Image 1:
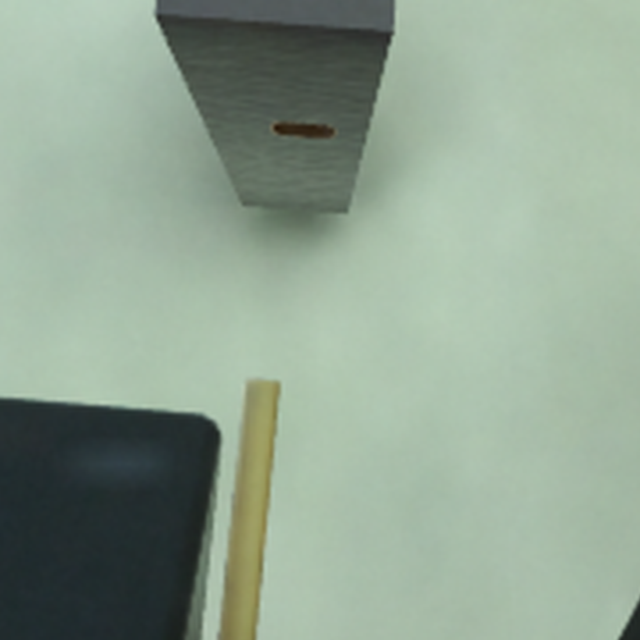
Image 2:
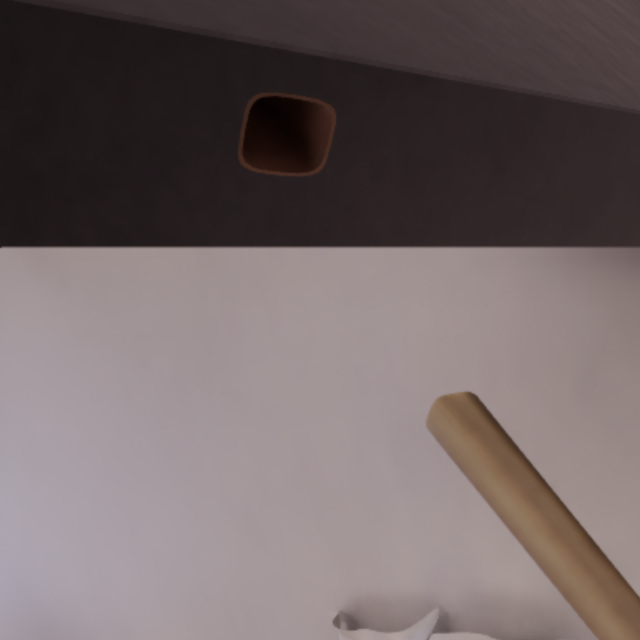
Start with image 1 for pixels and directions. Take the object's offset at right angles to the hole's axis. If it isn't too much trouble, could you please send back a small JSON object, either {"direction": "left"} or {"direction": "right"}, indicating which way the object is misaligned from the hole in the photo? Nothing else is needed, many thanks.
{"direction": "left"}
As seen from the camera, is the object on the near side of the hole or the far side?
near
